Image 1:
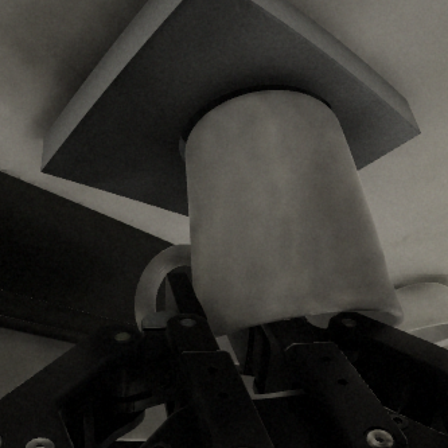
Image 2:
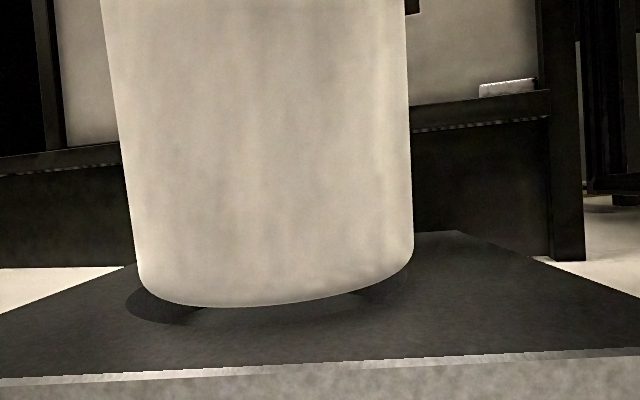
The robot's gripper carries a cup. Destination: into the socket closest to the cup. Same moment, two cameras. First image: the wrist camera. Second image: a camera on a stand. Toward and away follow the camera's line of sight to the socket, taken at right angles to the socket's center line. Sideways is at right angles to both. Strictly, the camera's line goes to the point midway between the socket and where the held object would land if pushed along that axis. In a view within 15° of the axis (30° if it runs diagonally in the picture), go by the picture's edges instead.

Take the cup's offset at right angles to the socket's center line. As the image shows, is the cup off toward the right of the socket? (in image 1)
Yes
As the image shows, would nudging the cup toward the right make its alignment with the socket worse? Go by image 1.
Yes
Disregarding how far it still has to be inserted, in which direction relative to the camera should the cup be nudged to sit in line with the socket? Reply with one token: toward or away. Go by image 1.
away
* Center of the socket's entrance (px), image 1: (260, 141)
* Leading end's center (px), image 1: (262, 138)
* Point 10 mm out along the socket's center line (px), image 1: (264, 161)
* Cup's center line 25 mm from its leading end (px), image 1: (273, 191)
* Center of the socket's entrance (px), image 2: (272, 277)
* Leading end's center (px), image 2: (283, 271)
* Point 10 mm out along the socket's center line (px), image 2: (269, 238)
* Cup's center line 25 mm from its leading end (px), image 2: (273, 169)
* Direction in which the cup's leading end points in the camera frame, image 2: [0.09, 1.00, 0.03]
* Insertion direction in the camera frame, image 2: [0.07, 1.00, 0.03]
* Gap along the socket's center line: 2.2 mm
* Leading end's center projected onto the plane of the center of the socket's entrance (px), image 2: (283, 280)
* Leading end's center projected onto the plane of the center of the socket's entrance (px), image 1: (261, 134)
